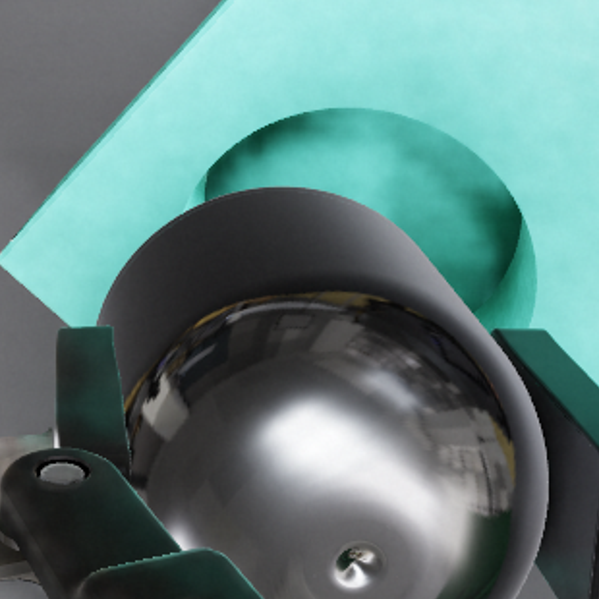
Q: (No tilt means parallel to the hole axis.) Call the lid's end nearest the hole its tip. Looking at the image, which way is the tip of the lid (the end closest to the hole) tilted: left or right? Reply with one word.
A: left
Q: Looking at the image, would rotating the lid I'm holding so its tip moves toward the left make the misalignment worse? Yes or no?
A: Yes
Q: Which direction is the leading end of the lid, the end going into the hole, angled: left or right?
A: left
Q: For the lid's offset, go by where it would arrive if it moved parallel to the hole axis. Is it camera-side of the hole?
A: No.
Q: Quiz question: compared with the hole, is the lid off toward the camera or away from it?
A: Away from it
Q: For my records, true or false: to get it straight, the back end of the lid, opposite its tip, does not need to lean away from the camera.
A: False
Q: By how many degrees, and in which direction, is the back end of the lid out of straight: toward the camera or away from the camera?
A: 5°, toward the camera
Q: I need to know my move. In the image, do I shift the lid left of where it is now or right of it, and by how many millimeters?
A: Right of it, 8.4 mm
